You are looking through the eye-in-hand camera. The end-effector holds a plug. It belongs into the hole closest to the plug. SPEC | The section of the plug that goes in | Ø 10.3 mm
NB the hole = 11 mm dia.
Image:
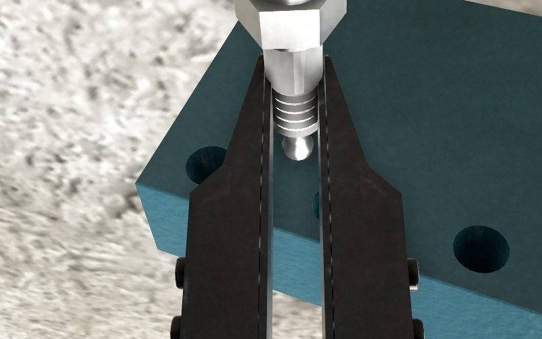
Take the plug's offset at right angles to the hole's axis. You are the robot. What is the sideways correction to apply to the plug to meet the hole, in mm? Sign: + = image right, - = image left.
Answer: +8 mm

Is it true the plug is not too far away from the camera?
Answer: No

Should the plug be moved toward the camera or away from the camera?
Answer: toward the camera
